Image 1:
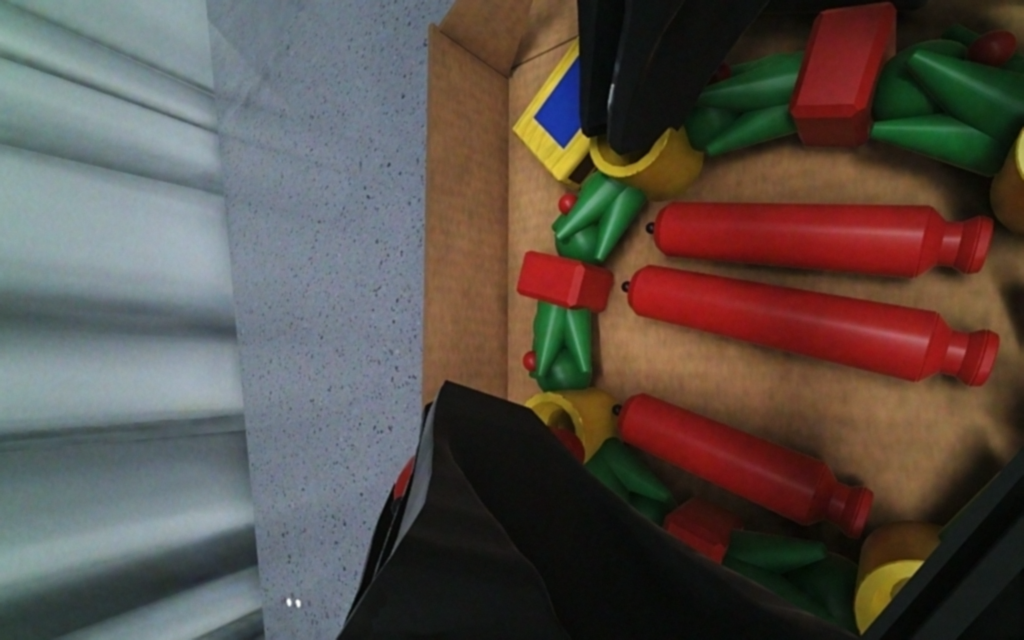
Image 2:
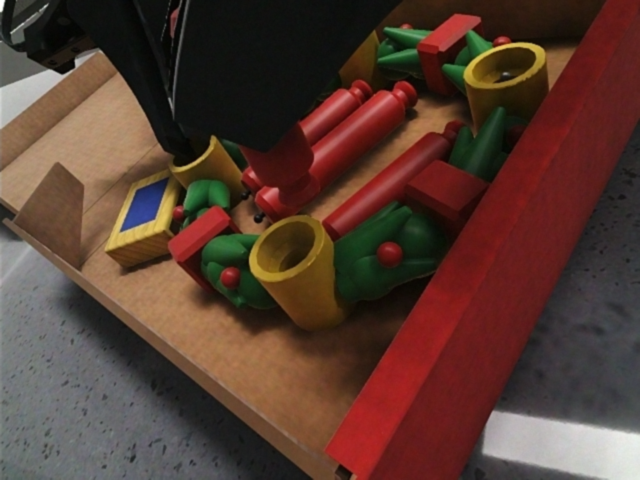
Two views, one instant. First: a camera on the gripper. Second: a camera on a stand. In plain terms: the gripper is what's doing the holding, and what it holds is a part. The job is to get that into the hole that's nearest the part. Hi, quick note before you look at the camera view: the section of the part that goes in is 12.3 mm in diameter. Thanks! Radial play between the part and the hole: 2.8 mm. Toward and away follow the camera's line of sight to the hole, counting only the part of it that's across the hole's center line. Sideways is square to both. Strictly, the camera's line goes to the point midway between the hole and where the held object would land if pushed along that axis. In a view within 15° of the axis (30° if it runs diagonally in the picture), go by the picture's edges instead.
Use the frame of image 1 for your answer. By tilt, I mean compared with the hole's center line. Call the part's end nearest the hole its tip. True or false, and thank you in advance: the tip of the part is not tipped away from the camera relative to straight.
False

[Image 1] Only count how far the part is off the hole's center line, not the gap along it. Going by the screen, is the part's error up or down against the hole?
The error is down on the screen.

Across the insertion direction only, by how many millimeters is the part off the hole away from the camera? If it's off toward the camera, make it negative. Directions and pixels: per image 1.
-11 mm

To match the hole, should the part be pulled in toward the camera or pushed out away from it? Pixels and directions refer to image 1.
Pushed out

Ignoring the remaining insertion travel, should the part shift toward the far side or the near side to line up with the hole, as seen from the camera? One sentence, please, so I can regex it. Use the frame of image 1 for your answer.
It should shift toward the far side.
